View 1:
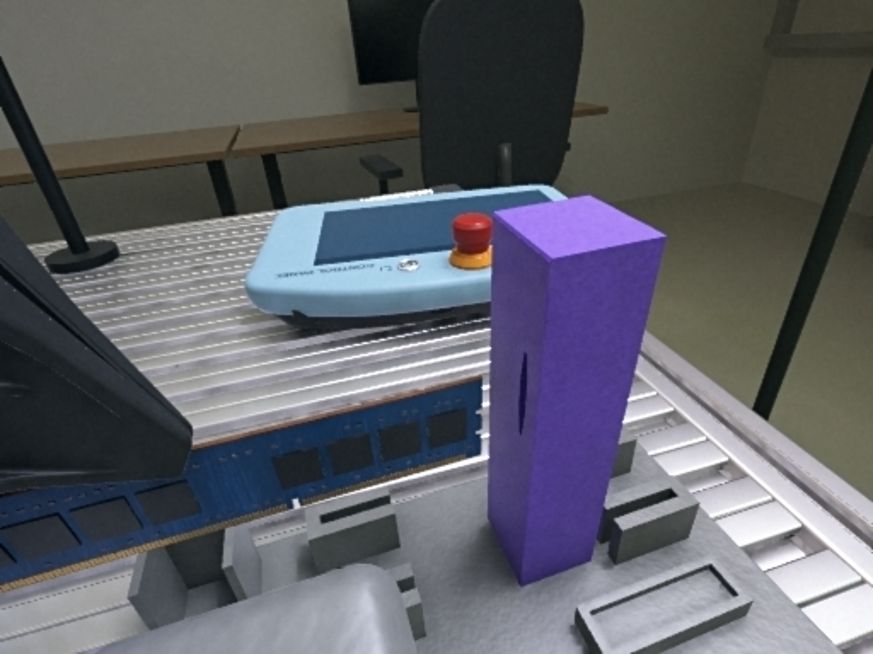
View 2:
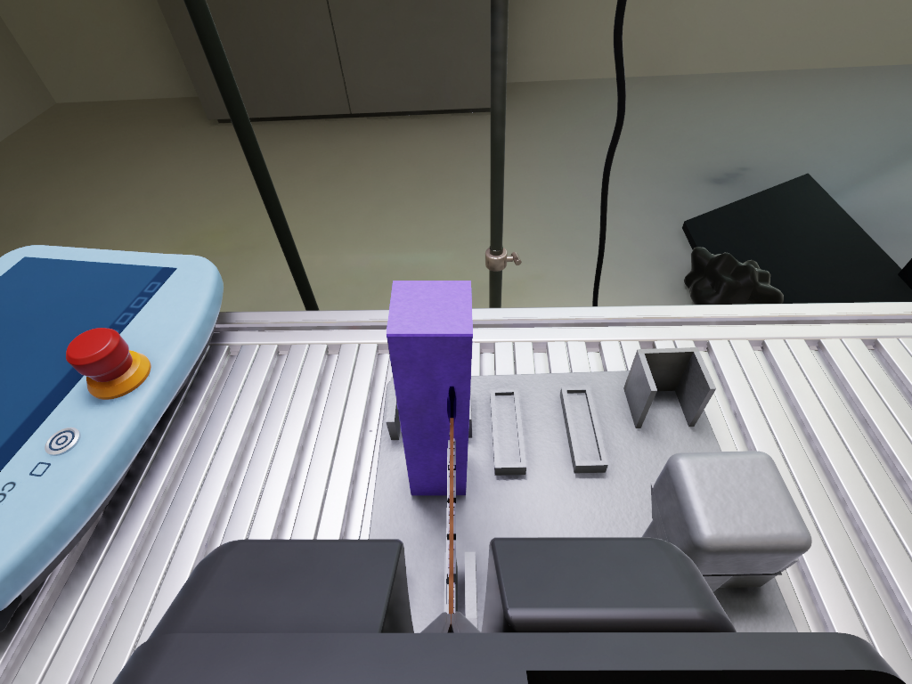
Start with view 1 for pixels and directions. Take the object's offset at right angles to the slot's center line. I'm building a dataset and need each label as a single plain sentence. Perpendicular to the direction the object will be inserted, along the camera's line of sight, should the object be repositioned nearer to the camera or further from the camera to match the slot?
It should be repositioned nearer to the camera.

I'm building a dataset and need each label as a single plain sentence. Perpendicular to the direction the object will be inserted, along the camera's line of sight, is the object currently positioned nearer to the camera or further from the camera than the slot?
It is positioned further from the camera.

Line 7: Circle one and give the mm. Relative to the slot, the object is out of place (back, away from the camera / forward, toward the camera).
Back, away from the camera, 3 mm

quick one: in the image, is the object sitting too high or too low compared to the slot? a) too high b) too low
b
